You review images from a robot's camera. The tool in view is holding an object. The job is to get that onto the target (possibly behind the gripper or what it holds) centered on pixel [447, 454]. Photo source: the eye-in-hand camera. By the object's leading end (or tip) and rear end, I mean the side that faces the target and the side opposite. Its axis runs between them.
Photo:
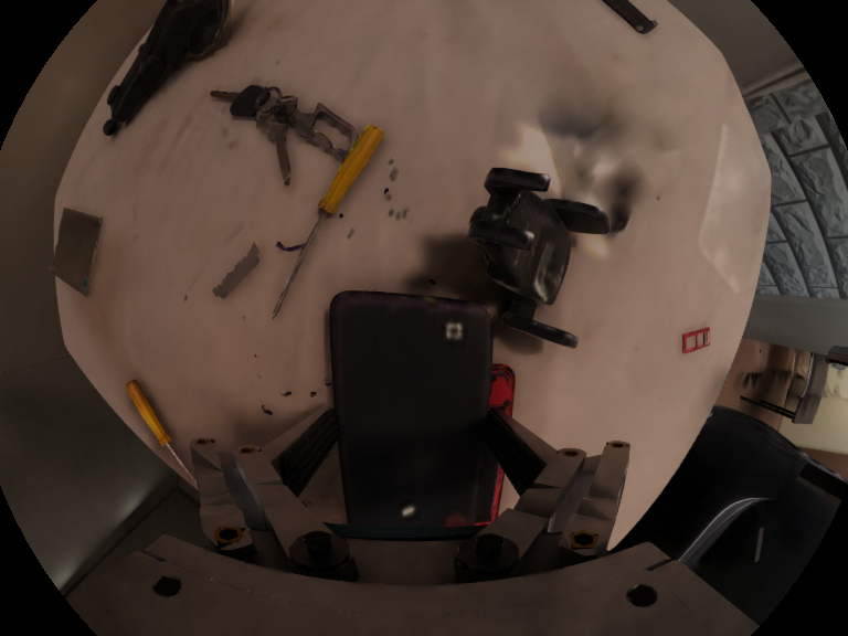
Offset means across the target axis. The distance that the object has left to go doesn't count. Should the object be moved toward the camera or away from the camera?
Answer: away from the camera

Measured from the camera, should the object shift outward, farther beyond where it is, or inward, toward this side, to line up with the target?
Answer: Outward

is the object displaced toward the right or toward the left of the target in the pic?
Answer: toward the left
